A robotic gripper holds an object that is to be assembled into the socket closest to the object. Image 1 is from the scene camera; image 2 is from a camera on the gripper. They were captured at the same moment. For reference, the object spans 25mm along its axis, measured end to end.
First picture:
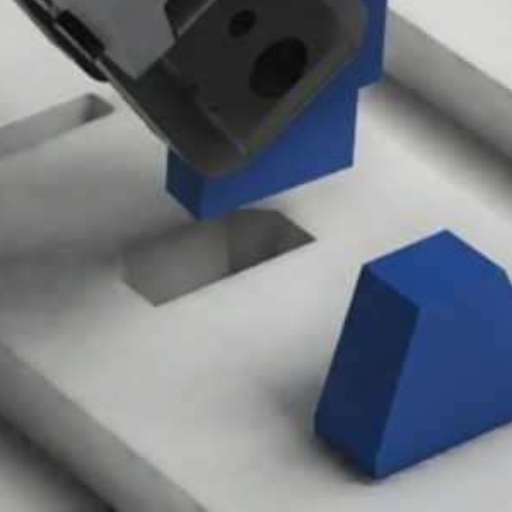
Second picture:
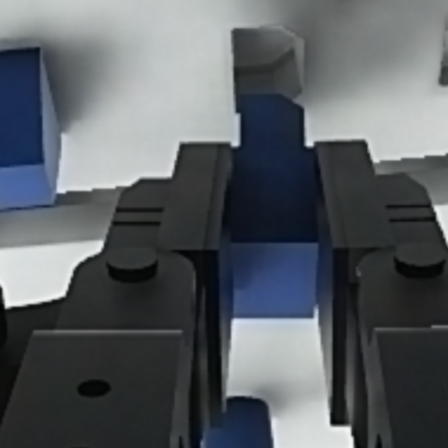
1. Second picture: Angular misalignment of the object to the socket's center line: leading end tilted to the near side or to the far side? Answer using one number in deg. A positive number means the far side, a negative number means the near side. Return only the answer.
-1
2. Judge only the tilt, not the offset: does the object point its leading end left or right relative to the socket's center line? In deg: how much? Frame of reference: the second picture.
6 deg right
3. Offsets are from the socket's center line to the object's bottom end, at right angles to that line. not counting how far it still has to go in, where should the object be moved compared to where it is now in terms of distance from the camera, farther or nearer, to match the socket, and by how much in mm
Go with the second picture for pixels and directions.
nearer, 5.1 mm
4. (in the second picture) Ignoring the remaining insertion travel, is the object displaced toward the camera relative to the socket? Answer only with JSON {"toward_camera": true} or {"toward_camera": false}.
{"toward_camera": false}
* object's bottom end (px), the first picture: (250, 168)
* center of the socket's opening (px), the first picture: (206, 249)
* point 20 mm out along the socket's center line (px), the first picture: (198, 71)
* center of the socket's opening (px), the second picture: (268, 70)
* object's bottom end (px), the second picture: (271, 131)
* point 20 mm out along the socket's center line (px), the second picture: (285, 180)
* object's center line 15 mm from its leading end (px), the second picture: (272, 218)
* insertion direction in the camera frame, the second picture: [-0.10, -0.76, 0.64]
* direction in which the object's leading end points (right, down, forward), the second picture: [0.00, -0.79, 0.62]
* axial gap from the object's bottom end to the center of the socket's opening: 7.3 mm
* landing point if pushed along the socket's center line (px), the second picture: (265, 93)
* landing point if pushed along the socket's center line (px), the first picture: (252, 233)
